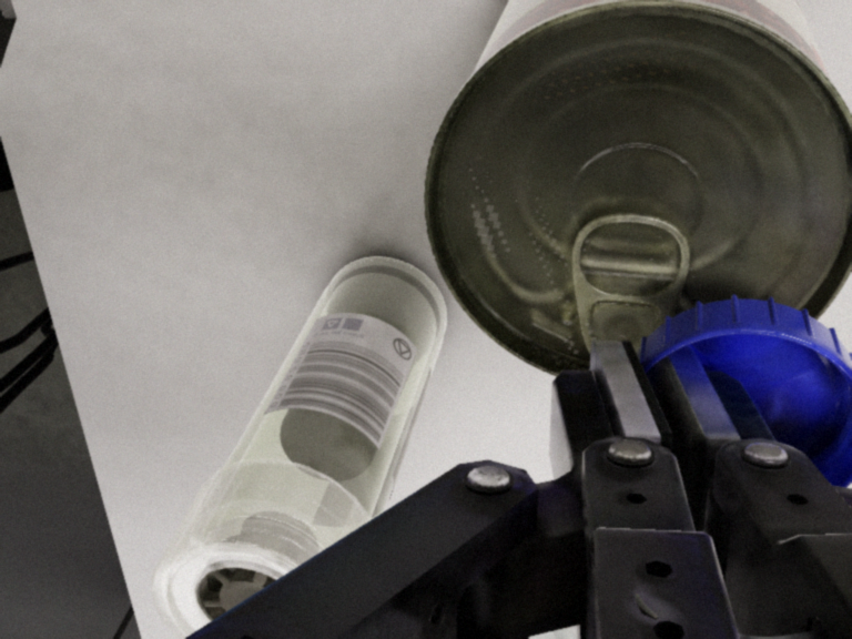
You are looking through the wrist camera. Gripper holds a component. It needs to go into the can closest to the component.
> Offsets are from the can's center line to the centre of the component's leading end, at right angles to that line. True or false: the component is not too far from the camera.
False

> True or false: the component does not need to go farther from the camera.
True

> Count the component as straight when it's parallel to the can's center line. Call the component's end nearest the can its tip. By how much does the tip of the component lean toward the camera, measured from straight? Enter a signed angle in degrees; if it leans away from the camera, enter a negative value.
-2°

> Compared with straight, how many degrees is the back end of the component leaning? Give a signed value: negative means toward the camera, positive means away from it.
-2°

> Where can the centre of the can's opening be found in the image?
[635, 220]

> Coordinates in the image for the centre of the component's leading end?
[738, 391]

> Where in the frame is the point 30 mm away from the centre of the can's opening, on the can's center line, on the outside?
[628, 313]

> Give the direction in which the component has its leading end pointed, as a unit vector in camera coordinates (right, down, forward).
[0.22, -0.51, 0.83]

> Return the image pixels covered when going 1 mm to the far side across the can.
5.2

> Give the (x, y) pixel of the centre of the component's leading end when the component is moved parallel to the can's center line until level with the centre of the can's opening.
[734, 351]
